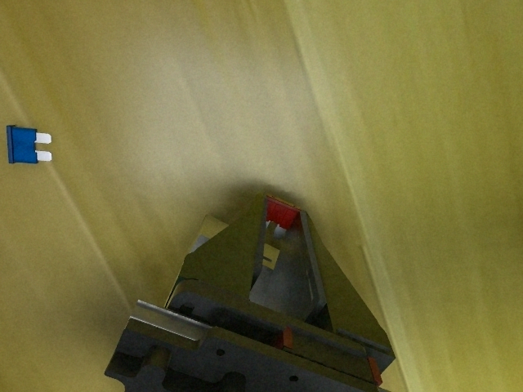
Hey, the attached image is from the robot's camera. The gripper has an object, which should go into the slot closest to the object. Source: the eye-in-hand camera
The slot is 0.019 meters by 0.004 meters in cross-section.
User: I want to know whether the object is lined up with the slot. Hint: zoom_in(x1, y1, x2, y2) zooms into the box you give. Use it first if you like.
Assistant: zoom_in(220, 190, 320, 290)
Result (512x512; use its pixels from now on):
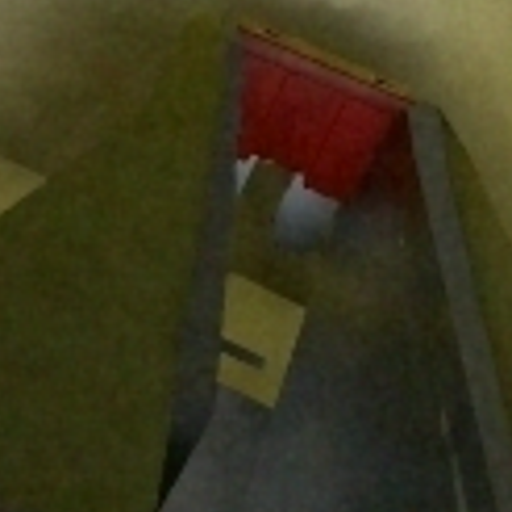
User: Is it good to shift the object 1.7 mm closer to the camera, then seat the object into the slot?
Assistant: No. That move goes the wrong way. Tilt the object's rear end 5° right, pivoting on its leading end. Turn it 2° counterclockwise, as seen from its rear end. Shift the object 1.7 mm farther from the camera. Then guide it straight in.
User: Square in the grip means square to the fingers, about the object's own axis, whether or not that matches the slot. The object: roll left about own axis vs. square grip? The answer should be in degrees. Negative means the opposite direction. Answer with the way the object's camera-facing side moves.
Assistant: 3
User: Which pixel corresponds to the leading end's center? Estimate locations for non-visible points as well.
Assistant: (244, 231)
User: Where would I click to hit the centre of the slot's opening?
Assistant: (188, 327)
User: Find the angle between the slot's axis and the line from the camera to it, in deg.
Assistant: 69°
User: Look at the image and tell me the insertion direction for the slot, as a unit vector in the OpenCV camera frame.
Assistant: [-0.49, 0.85, 0.21]
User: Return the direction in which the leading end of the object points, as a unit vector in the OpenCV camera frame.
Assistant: [-0.41, 0.89, 0.22]
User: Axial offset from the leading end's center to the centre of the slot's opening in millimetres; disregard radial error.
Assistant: 12.2 mm
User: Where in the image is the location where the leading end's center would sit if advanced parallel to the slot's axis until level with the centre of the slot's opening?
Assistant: (185, 331)
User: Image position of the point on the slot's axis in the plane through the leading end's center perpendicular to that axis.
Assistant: (248, 228)
